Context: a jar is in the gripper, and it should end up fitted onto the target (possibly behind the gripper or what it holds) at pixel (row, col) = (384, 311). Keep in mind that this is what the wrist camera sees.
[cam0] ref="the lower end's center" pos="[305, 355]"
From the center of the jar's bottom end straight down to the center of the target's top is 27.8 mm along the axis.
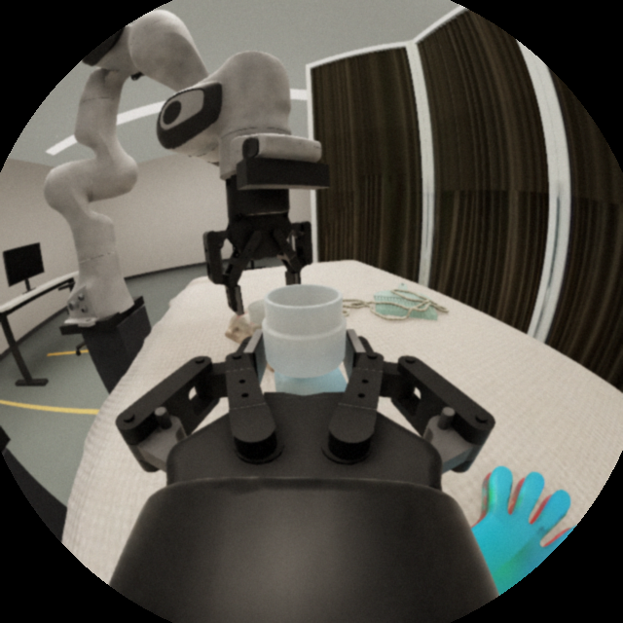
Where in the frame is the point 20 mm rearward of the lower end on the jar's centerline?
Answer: [304, 327]
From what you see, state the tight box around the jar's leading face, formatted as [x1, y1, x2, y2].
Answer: [266, 337, 344, 378]
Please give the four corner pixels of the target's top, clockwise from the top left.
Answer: [274, 369], [336, 361], [356, 401], [278, 414]
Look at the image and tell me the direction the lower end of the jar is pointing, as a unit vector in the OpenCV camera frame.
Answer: [0.02, 0.93, 0.36]
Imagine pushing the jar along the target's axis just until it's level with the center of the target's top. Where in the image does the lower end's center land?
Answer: [307, 387]
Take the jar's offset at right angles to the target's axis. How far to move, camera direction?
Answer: 3.2 mm away from the camera.
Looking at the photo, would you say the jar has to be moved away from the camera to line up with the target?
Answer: Yes
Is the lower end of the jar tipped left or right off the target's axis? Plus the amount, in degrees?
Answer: 1 deg left
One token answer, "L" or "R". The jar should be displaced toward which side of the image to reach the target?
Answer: R
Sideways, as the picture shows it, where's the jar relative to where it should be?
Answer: Too far left
